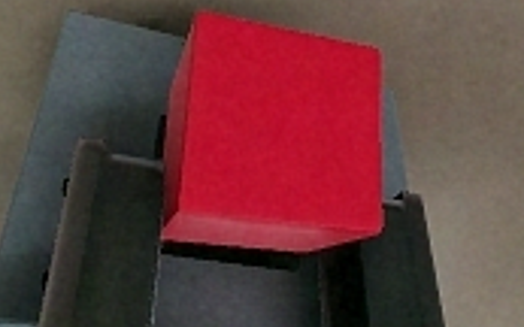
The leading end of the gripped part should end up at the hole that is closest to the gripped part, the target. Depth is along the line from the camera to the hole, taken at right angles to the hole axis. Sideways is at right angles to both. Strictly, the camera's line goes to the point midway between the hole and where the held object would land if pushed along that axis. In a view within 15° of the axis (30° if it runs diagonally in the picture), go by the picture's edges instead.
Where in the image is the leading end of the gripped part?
(239, 170)
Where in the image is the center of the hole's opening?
(227, 190)
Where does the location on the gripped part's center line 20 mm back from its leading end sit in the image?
(264, 145)
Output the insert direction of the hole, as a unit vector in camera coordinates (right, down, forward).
[-0.32, 0.48, 0.81]
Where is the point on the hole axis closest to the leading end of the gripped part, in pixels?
(239, 169)
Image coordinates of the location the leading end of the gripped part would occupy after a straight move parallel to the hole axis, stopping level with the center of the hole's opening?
(226, 191)
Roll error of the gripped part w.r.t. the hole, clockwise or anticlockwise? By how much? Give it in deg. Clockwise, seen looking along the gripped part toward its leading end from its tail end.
2 deg anticlockwise
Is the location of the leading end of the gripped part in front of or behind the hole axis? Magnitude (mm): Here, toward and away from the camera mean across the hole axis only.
0.5 mm in front
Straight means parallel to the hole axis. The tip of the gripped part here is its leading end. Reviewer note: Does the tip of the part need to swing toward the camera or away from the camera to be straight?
The tip needs to swing 15° toward the camera.
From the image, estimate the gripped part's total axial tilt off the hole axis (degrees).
16
